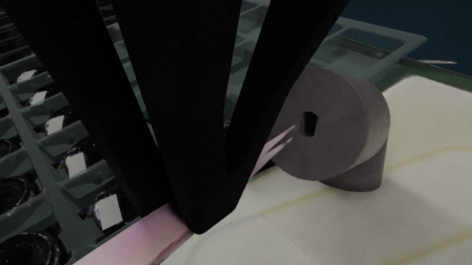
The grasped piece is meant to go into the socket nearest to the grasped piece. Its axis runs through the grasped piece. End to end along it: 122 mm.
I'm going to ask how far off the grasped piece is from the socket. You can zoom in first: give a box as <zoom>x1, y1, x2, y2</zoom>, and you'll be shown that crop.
<zoom>260, 70, 360, 170</zoom>
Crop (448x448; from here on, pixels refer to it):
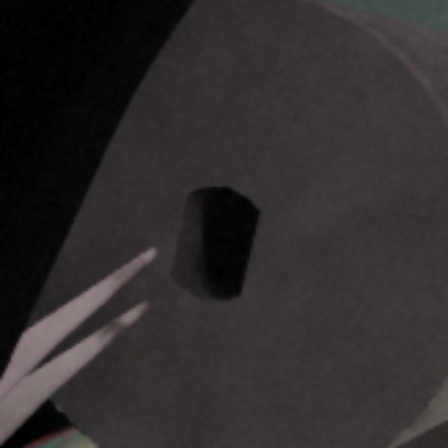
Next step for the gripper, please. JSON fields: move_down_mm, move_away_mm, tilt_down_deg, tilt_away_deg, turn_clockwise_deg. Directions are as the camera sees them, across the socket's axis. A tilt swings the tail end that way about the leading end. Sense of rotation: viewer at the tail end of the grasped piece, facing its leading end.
{"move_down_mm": -2.3, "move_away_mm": -6.1, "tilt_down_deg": -14, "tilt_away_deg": -1, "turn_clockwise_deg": 0}
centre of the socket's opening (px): (214, 243)
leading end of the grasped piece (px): (149, 279)
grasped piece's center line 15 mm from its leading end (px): (76, 334)
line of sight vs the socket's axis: 23°
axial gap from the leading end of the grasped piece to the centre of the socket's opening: 0.9 mm
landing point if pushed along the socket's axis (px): (153, 278)
